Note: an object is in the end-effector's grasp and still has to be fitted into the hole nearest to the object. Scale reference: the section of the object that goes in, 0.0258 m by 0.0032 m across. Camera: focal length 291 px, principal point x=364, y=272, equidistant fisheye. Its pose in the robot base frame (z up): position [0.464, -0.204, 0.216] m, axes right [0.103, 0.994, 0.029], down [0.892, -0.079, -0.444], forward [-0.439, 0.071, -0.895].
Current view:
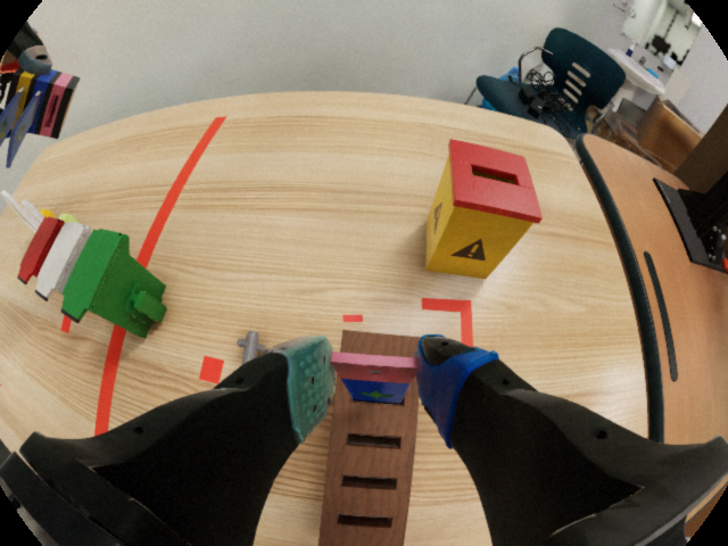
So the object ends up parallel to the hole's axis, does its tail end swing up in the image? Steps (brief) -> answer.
Leading end at x=376, y=398
50 mm back along its center line: x=375, y=379
If it were straight, that would be at x=386, y=394
The difference has a component of 15.9 px up in the image
At about 2.63 px/mm, that's 15.9 / 2.63 = 6.0 mm
Its tail end leans asin(6.0 / 50) = 7° that way, so its leading end points down in the image
So: No
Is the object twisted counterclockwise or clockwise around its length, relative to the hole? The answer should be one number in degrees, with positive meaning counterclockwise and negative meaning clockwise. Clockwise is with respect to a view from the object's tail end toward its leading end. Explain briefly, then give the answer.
Across its leading end, its midline runs from x=352, y=396 to x=401, y=400
Matched to the hole, that would run from x=352, y=396 to x=401, y=400
So it's rolled about 0°
So: 0
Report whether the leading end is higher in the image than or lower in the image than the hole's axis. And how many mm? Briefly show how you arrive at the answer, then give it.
Leading end at x=376, y=398, hole at x=377, y=398
Gap along the axis ≈ 1.9 mm
Pushed straight in, it lands at x=376, y=398
Its miss has a component of 0.5 px down in the image
Scale that way ≈ 1.8 px/mm
Offset = 0.5 / 1.8 = 0.3 mm
So: 0.3 mm lower
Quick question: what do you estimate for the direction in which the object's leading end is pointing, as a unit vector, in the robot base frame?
[0.13, 0.07, -0.99]
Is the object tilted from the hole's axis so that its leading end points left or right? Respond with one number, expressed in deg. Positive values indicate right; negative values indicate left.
4
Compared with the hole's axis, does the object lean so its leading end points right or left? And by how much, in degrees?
4 deg right
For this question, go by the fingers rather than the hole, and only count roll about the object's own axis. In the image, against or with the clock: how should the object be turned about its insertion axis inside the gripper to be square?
against the clock
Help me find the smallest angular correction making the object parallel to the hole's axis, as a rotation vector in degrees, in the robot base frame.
[-4, 7, 0]
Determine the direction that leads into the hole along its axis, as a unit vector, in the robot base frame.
[0.00, 0.00, -1.00]
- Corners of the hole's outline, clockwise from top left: x=351, y=389, x=404, y=394, x=403, y=405, x=349, y=401
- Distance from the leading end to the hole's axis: 0.4 mm
